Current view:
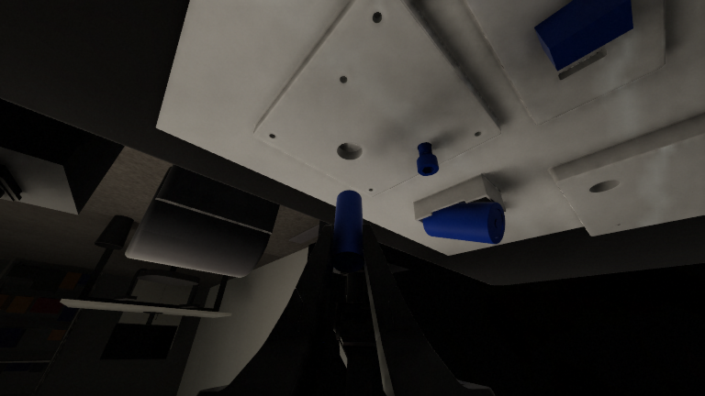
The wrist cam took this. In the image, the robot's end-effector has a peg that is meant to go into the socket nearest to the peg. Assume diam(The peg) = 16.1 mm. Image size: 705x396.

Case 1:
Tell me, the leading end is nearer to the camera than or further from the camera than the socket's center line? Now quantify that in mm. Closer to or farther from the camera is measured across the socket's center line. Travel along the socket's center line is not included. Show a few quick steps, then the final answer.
Leading end at (349, 199), socket at (349, 151)
Gap along the axis ≈ 33.4 mm
Pushed straight in, it lands at (351, 159)
Its miss has a component of 7.3 px further from the camera
Scale that way ≈ 0.94 px/mm
Offset = 7.3 / 0.94 = 7.8 mm
Final answer: Further, 7.8 mm

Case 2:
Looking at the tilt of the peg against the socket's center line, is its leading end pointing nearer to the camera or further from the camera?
Further

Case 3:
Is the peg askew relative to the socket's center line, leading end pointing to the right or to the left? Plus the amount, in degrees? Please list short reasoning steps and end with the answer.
Leading end at (349, 199)
30 mm back along its center line: (348, 234)
If it were straight, that would be at (347, 244)
The difference has a component of 0.6 px to the right
At about 1.79 px/mm, that's 0.6 / 1.79 = 0.3 mm
Its back end leans asin(0.3 / 30) = 1° that way, so its leading end points to the left
Final answer: Left, 1°

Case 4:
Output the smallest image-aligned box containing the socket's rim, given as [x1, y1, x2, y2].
[337, 142, 362, 159]

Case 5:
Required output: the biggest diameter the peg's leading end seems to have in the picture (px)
25 px

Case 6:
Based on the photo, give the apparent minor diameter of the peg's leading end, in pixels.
20 px

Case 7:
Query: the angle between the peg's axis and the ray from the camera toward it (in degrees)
39°

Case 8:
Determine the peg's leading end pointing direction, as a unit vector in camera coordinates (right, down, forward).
[0.00, -0.62, 0.79]

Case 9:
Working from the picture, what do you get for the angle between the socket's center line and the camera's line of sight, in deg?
49°
